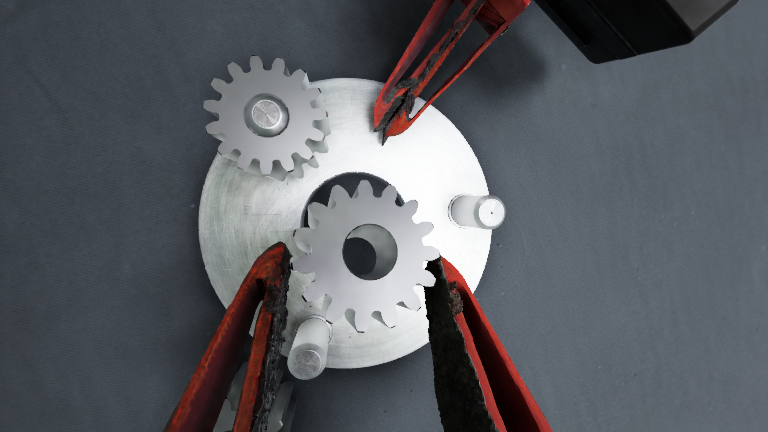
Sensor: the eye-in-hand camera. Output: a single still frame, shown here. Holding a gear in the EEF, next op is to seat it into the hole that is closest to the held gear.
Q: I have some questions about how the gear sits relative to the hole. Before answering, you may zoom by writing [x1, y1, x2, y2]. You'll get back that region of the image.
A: [200, 100, 470, 370]
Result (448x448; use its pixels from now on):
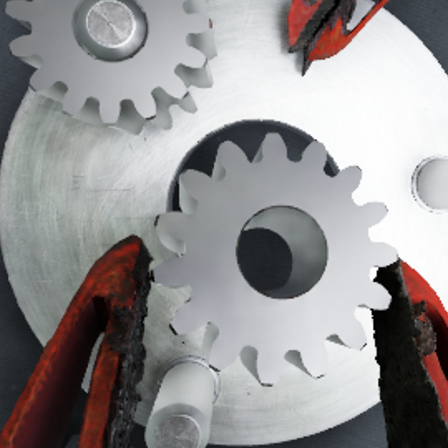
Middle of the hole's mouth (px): [260, 209]
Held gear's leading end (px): [259, 261]
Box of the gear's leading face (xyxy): [158, 168, 348, 362]
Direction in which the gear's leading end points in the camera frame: [-0.26, 0.22, 0.94]
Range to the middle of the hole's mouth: 12.9 cm
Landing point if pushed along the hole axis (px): [254, 241]
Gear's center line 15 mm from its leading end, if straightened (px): [262, 277]

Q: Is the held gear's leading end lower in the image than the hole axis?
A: Yes

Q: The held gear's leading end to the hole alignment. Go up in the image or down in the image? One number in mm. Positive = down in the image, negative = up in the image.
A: -9.0

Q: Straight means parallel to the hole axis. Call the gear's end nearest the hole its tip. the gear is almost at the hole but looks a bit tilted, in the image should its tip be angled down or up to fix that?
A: its tip should be angled up.

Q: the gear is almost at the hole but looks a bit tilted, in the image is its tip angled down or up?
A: its tip is angled down.

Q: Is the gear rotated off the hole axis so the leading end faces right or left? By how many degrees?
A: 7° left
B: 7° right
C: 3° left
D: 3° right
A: A
